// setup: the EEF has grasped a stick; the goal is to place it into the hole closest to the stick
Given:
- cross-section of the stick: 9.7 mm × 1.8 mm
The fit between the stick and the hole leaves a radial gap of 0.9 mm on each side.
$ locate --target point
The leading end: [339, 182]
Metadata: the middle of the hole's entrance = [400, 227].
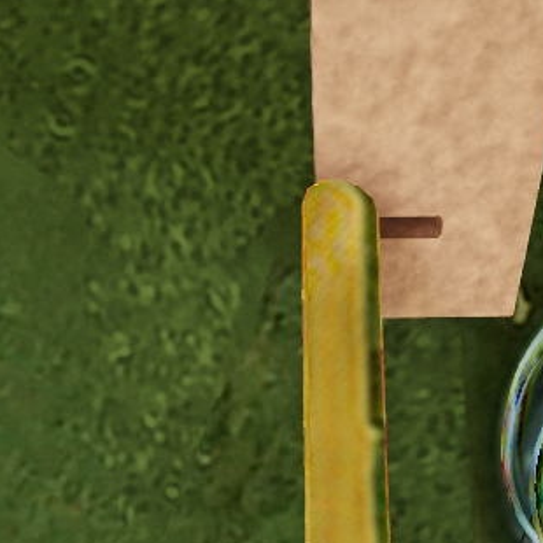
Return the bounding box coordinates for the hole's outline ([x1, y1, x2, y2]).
[358, 216, 442, 239]
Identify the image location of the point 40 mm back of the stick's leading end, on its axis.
[347, 478]
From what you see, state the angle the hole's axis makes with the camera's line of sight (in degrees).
38 degrees
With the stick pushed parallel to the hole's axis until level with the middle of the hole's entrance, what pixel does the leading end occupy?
[338, 168]
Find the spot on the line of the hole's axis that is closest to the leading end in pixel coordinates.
[401, 241]
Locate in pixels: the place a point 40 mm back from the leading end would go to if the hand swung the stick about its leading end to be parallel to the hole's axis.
[349, 424]
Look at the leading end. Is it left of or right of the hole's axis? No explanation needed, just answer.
Left
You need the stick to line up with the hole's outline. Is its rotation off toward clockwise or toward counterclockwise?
It's off toward clockwise.
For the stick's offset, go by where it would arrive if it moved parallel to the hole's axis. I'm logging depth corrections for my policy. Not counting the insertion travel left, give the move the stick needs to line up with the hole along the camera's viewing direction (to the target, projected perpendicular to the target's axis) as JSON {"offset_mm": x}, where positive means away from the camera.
{"offset_mm": 9.6}
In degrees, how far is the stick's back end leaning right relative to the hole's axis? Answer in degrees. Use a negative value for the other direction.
-2
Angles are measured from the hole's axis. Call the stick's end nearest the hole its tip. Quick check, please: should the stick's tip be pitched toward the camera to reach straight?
No
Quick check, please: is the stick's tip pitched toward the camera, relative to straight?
Yes
